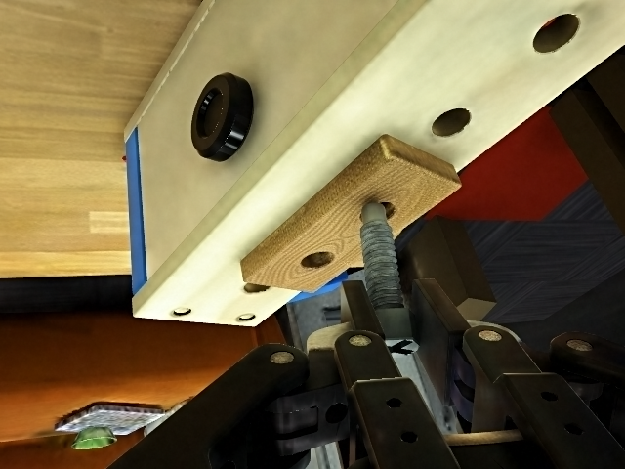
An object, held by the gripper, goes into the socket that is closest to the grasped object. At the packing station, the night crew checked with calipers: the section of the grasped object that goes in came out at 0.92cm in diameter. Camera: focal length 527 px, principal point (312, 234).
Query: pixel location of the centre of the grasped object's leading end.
(372, 208)
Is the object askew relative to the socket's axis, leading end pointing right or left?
right
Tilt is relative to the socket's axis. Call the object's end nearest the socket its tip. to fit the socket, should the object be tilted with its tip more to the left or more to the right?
left
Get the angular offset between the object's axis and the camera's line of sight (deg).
56°
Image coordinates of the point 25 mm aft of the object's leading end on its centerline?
(381, 270)
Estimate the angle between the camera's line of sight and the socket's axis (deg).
60°
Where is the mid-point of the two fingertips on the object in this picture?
(386, 309)
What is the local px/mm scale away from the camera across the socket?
1.3
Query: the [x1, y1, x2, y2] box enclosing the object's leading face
[361, 201, 384, 215]
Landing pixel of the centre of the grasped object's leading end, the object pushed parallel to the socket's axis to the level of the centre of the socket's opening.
(370, 202)
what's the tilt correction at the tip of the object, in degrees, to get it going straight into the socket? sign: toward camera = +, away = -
+4°
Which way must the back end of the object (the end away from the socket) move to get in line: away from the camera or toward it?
Away from the camera
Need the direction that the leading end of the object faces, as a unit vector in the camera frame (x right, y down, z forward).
[-0.05, -0.85, 0.53]
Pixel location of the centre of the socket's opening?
(378, 213)
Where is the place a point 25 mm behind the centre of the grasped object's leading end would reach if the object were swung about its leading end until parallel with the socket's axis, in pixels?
(393, 269)
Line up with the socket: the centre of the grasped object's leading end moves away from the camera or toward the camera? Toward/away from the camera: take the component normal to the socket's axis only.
away
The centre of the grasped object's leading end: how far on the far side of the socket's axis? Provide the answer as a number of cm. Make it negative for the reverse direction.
-0.93
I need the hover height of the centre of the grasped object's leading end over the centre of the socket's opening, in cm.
0.29 cm
